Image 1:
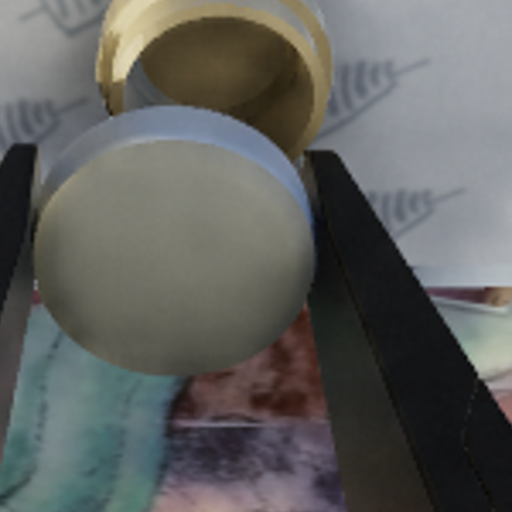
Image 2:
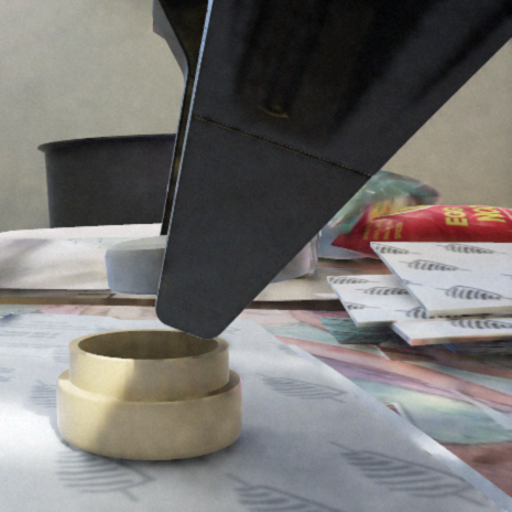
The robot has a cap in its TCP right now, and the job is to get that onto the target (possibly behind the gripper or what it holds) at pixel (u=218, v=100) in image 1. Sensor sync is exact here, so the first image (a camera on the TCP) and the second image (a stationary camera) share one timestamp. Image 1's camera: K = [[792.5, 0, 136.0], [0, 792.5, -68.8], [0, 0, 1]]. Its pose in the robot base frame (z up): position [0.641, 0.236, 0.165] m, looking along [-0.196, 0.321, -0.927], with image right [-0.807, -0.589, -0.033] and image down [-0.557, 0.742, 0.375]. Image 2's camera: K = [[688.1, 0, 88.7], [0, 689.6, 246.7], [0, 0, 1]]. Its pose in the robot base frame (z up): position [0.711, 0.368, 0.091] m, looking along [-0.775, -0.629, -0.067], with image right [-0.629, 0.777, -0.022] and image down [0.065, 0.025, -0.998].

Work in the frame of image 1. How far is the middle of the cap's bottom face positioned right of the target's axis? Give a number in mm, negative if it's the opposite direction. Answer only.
-7.9
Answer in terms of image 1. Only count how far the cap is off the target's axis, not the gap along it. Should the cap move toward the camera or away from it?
toward
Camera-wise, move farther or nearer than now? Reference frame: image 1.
Nearer
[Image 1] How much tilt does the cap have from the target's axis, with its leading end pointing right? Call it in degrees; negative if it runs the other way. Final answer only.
-0.8
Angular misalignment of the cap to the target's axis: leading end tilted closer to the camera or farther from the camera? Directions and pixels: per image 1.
Farther
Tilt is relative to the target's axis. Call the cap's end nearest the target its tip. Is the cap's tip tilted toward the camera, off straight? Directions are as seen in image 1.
No.
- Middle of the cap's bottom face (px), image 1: [172, 225]
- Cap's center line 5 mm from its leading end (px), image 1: [172, 248]
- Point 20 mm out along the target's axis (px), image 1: [227, 187]
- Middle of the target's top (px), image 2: [147, 343]
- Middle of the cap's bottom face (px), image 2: [206, 278]
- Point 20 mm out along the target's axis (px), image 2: [146, 248]
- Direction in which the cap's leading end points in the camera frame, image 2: [0.11, 0.99, 0.05]
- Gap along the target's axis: 14.4 mm
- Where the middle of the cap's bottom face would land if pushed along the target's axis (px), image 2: [207, 350]
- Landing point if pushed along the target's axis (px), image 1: [171, 161]
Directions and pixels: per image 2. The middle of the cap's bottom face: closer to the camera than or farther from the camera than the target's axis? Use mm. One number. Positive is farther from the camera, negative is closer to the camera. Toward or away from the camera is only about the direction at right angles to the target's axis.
-6.2
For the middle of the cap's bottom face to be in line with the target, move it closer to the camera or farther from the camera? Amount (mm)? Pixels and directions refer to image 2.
Farther, 6.2 mm
